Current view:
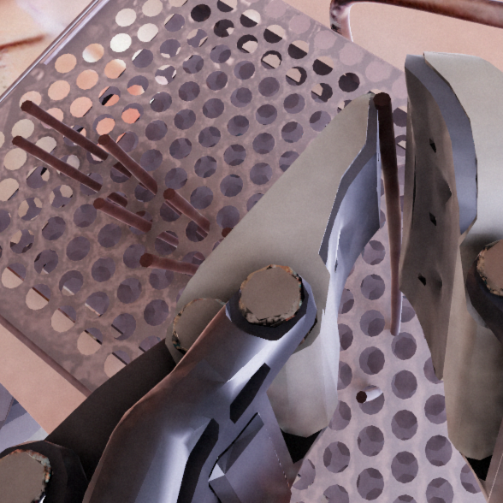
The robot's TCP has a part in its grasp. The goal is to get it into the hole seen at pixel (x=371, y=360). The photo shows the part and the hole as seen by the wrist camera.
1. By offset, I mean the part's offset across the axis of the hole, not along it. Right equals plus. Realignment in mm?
-7.2 mm

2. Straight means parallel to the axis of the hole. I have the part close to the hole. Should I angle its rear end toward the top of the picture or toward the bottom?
Bottom

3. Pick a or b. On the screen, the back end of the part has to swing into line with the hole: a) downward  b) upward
a

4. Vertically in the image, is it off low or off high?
High

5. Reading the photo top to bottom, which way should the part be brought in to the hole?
Toward the bottom

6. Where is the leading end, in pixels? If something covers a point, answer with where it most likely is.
(394, 331)

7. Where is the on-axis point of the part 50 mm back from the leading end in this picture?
(391, 263)

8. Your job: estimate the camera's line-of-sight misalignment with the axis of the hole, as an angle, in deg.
3°

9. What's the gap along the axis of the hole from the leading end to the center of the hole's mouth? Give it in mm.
Unclear from nearly end-on: probably 0 to 18 mm. A look from the side would settle it.

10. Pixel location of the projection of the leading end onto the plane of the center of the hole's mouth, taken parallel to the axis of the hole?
(395, 332)

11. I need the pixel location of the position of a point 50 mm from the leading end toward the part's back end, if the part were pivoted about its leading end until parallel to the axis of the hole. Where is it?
(389, 321)
